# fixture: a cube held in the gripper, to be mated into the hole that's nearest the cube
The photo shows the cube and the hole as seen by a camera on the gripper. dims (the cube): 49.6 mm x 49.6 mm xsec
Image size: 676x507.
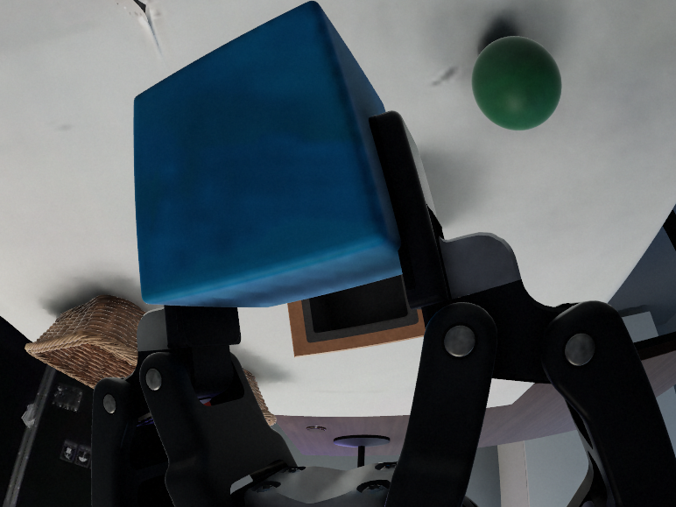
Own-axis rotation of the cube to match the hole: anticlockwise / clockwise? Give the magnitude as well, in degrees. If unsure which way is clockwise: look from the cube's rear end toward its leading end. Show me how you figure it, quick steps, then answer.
Across its leading end, its midline runs from x=308, y=131 to x=343, y=290
Matched to the hole, that would run from x=310, y=130 to x=340, y=291
So it's rolled about 2° anticlockwise
=> clockwise, 2 degrees

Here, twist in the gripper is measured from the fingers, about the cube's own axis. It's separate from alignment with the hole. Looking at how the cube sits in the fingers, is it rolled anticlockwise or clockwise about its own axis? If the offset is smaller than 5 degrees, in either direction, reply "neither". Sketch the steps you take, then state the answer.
Across its leading end, its midline runs from x=308, y=131 to x=343, y=290
Square in the fingers, that would run from x=310, y=130 to x=341, y=290
So it's rolled about 1° anticlockwise
=> neither

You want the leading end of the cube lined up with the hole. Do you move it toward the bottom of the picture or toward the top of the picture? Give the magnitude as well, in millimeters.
down, 21.0 mm

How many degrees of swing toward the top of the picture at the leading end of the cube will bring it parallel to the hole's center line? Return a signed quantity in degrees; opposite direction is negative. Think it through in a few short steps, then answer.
Leading end at x=325, y=205
30 mm back along its center line: x=274, y=177
If it were straight, that would be at x=273, y=172
The difference has a component of 3.6 px toward the bottom of the picture
At about 4.44 px/mm, that's 3.6 / 4.44 = 0.8 mm
Its rear end leans asin(0.8 / 30) = 2° that way, so its leading end points toward the top of the picture
=> -2

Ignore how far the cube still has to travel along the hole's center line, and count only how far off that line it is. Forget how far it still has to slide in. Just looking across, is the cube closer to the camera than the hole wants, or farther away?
closer

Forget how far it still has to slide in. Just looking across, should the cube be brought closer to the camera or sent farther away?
farther away
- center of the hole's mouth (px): x=351, y=277
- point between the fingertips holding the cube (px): x=280, y=159
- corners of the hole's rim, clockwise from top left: x=300, y=242, x=388, y=217, x=408, y=315, x=314, y=333
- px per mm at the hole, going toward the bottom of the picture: 1.9
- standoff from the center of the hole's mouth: 105.4 mm
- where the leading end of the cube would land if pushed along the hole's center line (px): x=402, y=254
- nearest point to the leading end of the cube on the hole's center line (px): x=240, y=246
